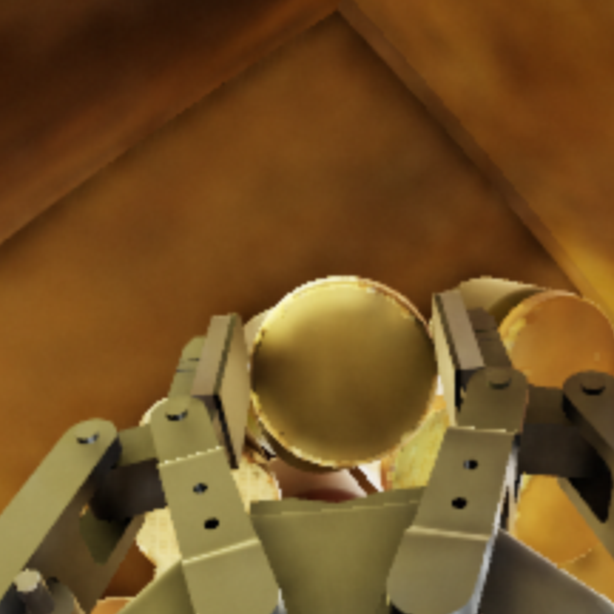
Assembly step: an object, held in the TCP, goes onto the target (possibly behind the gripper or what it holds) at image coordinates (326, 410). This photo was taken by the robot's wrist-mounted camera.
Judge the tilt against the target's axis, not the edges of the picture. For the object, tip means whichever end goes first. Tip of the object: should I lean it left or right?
Left.

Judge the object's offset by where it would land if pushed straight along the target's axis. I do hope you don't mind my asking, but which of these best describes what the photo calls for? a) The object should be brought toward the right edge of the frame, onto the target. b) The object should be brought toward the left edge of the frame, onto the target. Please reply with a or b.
a

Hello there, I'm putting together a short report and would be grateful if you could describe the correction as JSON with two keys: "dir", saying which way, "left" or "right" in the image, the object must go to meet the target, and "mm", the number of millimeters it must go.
{"dir": "right", "mm": 3}

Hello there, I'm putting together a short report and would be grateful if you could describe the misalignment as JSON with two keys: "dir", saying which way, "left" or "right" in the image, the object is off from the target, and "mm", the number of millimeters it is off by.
{"dir": "left", "mm": 3}

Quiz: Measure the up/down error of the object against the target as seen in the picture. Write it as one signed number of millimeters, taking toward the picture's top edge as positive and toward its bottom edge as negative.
+20 mm

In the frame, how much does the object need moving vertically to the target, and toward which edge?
20 mm, toward the bottom edge

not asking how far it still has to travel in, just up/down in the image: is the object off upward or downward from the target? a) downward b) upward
b
